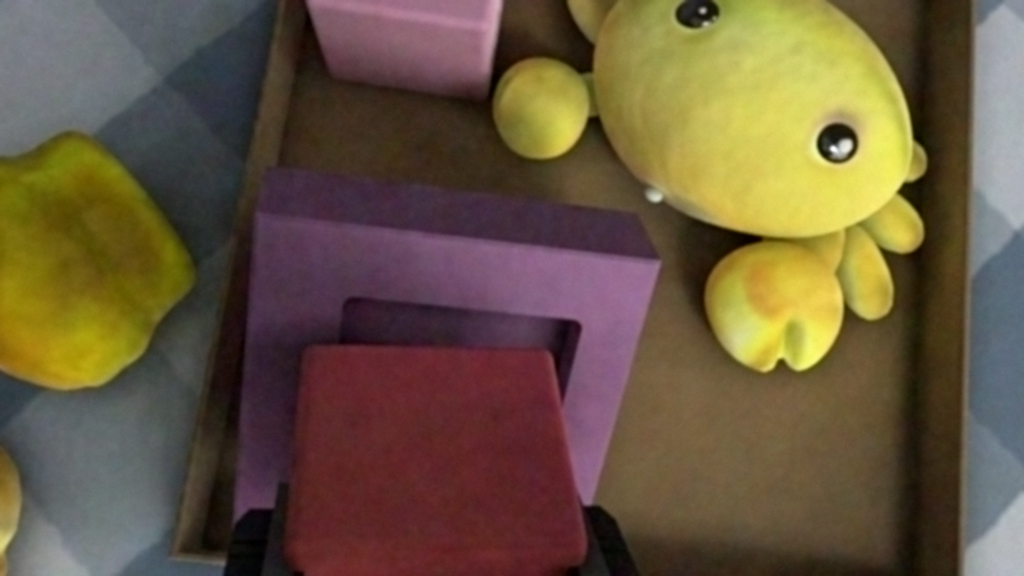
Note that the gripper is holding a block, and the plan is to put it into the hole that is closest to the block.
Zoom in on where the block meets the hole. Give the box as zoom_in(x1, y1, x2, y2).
zoom_in(190, 26, 740, 576)
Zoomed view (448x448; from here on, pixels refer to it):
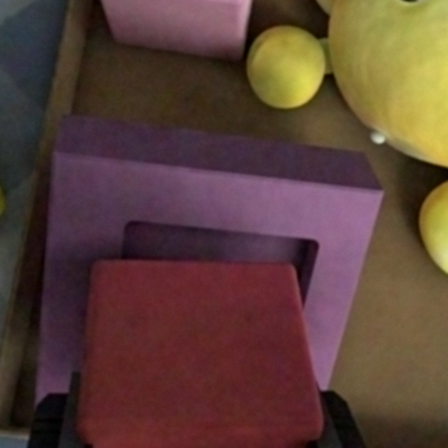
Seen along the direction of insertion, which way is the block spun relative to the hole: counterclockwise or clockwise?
It's spun counterclockwise.
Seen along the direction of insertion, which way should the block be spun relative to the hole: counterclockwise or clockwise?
It should be spun clockwise.
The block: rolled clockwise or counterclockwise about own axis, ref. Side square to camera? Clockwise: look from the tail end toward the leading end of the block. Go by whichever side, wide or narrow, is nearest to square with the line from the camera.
Clockwise
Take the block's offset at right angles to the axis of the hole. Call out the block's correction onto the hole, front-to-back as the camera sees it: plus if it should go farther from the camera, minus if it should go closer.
-0.9 mm
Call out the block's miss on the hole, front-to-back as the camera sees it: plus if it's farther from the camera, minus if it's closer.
+0.9 mm
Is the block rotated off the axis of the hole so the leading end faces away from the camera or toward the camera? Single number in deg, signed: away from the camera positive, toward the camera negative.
-8.4
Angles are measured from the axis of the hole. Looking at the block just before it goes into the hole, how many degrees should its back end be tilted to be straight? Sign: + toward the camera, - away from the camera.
+8.4°
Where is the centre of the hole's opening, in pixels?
[209, 311]
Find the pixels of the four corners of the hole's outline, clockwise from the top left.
[125, 219], [321, 239], [282, 390], [105, 378]
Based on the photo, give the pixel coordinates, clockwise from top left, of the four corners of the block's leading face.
[92, 255], [294, 259], [270, 391], [95, 392]
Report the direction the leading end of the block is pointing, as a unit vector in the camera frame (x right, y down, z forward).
[-0.10, -0.61, 0.78]
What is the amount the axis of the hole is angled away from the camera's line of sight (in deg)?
36.4°
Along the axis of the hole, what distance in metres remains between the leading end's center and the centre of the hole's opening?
0.0059 m
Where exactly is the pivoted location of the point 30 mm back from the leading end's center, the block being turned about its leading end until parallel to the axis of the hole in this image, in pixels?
[193, 408]
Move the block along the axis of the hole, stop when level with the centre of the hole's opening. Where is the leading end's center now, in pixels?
[188, 316]
